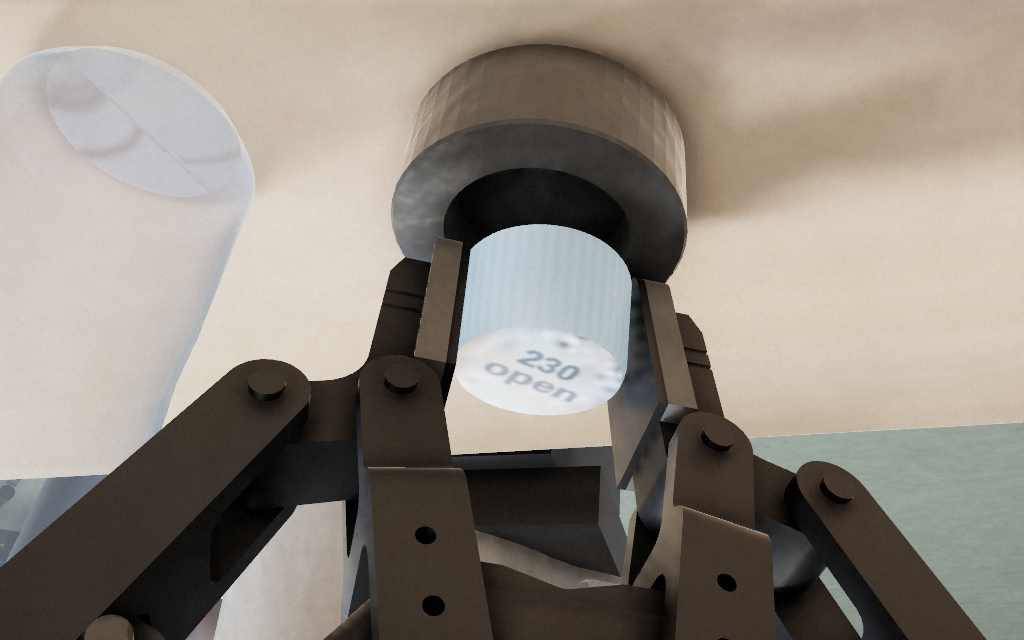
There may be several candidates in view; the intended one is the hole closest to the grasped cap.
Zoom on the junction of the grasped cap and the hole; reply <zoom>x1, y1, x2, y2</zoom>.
<zoom>320, 50, 730, 460</zoom>
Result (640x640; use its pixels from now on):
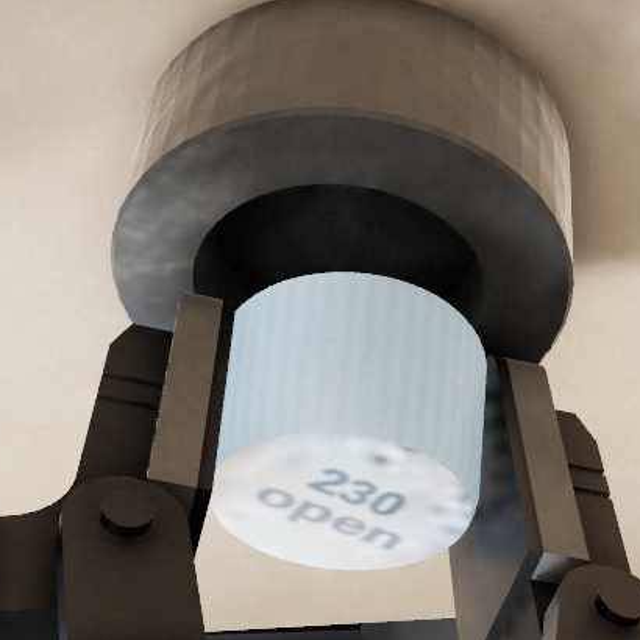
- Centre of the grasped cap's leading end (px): (351, 357)
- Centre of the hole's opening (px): (338, 294)
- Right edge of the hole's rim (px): (484, 309)
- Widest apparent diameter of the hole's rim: 295 px
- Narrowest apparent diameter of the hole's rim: 201 px
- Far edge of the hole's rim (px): (329, 385)
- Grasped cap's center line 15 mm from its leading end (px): (343, 455)
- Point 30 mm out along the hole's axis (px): (315, 494)
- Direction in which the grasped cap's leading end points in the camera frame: [0.09, -0.82, 0.56]
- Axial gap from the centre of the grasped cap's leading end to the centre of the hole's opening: 3 mm
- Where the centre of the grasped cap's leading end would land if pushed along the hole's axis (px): (353, 339)
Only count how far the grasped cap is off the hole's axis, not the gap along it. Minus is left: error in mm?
3 mm
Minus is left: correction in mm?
-3 mm
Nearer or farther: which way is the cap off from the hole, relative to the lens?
Farther
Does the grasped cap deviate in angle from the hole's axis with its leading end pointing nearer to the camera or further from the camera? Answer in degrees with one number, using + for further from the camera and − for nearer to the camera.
-3
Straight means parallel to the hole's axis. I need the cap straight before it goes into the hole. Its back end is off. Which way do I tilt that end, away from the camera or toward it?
Toward the camera.
